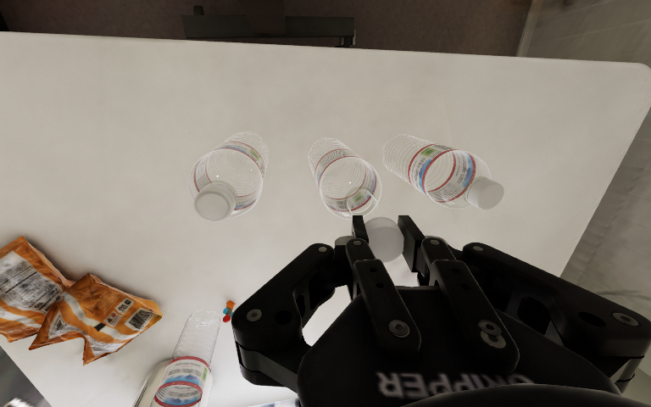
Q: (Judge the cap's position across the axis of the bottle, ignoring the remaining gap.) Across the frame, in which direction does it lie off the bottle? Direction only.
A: left

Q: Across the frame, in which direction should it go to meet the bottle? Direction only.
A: right

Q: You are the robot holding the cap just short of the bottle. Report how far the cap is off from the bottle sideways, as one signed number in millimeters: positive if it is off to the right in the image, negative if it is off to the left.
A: -2.2 mm

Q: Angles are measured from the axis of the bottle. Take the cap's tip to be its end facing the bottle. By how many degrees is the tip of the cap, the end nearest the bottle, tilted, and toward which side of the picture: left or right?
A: 12° to the right

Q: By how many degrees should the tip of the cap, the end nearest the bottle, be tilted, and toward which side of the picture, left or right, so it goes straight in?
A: 12° to the left

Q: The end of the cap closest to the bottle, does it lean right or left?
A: It leans right.

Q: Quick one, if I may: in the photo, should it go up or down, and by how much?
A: Up, 1.9 mm

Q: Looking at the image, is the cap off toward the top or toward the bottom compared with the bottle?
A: It's off toward the bottom of the image.
